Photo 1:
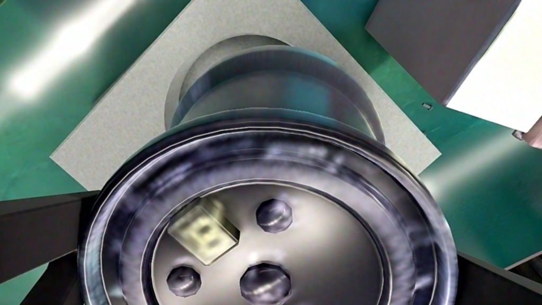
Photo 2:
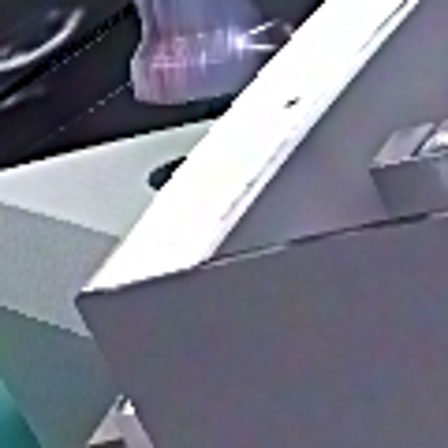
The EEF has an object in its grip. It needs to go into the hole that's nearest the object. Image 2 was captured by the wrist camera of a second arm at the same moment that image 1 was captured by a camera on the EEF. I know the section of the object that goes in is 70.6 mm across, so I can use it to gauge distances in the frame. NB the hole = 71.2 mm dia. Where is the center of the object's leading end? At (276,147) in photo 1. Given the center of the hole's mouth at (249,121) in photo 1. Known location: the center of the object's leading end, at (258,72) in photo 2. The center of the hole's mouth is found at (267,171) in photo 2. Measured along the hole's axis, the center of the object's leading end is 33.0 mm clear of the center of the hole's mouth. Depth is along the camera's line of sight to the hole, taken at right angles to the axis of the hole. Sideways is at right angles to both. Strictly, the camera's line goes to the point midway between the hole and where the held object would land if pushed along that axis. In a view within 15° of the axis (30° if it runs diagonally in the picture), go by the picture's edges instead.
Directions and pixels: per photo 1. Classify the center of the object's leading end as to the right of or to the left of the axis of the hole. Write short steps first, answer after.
Leading end at (276,147), hole at (249,121)
Gap along the axis ≈ 33.0 mm
Pushed straight in, it lands at (275,129)
Its miss has a component of 26.4 px right
Scale that way ≈ 2.38 px/mm
Offset = 26.4 / 2.38 = 11.1 mm
=> right
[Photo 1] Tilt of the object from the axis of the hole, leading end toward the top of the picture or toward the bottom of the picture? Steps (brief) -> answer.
Leading end at (276,147)
50 mm back along its center line: (269,230)
If it were straight, that would be at (277,197)
The difference has a component of 33.9 px toward the bottom of the picture
At about 3.99 px/mm, that's 33.9 / 3.99 = 8.5 mm
Its rear end leans asin(8.5 / 50) = 10° that way, so its leading end points toward the top of the picture
=> up
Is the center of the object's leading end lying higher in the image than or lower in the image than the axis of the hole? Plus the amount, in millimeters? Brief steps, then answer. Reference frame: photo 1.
Leading end at (276,147), hole at (249,121)
Gap along the axis ≈ 33.0 mm
Pushed straight in, it lands at (275,129)
Its miss has a component of 8.8 px toward the bottom of the picture
Scale that way ≈ 2.35 px/mm
Offset = 8.8 / 2.35 = 3.7 mm
=> 3.7 mm lower
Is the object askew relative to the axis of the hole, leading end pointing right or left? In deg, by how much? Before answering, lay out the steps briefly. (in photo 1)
Leading end at (276,147)
50 mm back along its center line: (269,230)
If it were straight, that would be at (277,197)
The difference has a component of 7.6 px left
At about 4.27 px/mm, that's 7.6 / 4.27 = 1.8 mm
Its rear end leans asin(1.8 / 50) = 2° that way, so its leading end points right
=> 2° right
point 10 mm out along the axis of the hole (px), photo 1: (247,125)
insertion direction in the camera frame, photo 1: [0.01, -0.24, 0.97]
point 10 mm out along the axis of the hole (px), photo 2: (269,139)
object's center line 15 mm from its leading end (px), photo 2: (254,23)
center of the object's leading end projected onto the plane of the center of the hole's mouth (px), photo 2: (249,181)
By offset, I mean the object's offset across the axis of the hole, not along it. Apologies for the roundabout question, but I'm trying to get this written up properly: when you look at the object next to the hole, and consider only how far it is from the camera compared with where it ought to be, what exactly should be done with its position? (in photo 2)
Move it farther from the camera
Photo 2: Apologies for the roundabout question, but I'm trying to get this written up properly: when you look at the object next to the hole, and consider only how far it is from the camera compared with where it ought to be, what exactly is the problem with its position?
It's too close to the camera
